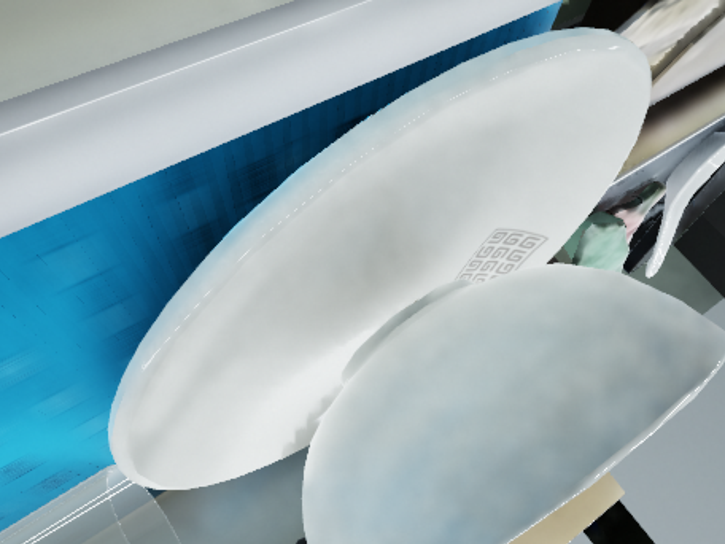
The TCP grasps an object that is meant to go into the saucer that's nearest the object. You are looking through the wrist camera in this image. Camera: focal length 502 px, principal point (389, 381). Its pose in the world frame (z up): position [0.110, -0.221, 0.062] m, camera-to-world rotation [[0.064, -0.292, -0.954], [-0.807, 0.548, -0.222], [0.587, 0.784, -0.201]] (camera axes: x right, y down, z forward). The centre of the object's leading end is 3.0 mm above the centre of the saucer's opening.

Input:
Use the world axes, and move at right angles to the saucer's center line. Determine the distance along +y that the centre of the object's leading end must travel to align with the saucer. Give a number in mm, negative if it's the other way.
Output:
-1.2
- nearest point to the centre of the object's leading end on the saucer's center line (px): (409, 333)
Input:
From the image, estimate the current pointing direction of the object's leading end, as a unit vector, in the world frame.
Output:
[0.01, 0.00, -1.00]
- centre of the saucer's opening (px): (403, 325)
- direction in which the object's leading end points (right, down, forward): [-0.59, -0.79, 0.19]
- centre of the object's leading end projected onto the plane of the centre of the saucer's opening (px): (400, 325)
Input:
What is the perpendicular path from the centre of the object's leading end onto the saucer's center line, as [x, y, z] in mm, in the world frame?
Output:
[-1.1, -1.2, 0.0]
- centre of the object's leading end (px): (406, 334)
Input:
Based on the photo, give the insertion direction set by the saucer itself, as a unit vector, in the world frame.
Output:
[0.00, 0.00, -1.00]
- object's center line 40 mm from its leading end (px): (496, 451)
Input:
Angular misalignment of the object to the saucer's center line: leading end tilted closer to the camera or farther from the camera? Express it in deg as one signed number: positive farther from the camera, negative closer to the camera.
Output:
-1
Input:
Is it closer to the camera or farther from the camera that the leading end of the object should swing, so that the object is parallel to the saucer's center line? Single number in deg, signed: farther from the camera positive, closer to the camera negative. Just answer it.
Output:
1
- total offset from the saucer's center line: 1.6 mm
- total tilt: 1 degree
